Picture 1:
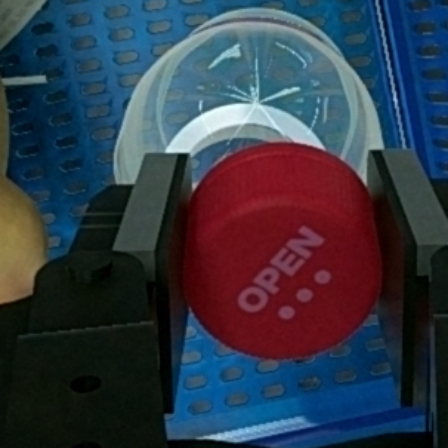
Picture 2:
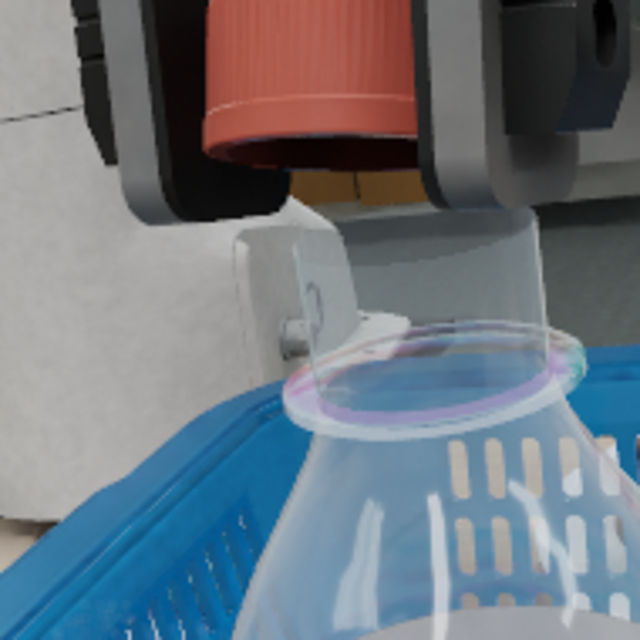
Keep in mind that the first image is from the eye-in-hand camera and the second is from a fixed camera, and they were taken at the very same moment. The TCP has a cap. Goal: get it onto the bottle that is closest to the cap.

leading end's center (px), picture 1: (280,224)
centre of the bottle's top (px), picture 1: (245,195)
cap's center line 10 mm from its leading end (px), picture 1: (282,263)
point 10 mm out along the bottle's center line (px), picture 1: (244,207)
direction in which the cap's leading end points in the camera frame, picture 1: [-0.05, -0.39, 0.92]
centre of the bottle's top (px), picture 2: (431,368)
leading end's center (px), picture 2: (348,154)
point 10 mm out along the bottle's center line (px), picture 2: (418,276)
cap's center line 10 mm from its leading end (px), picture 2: (349,52)
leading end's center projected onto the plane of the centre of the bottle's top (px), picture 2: (381,367)
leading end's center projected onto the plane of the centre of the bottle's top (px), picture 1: (280,194)

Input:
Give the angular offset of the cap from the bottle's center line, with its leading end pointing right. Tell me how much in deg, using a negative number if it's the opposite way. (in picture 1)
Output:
-1

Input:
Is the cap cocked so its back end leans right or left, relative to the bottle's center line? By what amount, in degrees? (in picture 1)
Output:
1 degree right

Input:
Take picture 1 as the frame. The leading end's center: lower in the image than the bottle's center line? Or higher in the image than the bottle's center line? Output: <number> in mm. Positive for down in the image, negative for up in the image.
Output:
0

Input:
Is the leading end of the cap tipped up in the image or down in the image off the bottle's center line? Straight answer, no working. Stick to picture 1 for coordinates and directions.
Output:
up

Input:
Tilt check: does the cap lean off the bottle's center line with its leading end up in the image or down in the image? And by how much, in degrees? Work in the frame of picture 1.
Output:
20 degrees up
